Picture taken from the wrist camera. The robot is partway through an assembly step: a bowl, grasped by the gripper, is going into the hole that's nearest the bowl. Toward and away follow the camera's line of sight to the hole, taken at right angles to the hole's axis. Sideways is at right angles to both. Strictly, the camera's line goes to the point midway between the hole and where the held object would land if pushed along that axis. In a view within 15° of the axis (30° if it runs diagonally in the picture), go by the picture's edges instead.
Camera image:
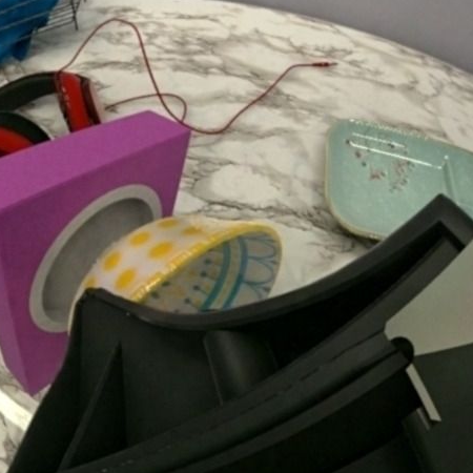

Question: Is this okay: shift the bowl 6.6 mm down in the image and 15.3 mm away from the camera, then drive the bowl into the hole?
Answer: No. That move goes the wrong way. Tilt the bowl's tail end 8° up in the image and 11° away from the camera, pivoting on its leading end. Move the bowl 6.6 mm down in the image and 15.3 mm toward the camera. Then push it straight in.
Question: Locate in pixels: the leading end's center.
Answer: (128,269)
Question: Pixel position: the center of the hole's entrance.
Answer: (103,264)
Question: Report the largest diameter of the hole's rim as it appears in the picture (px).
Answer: 151 px
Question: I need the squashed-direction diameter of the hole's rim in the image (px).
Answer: 72 px
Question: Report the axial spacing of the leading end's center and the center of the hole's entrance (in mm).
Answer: 6.0 mm
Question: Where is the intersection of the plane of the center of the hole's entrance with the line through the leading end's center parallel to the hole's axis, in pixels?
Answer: (121,263)
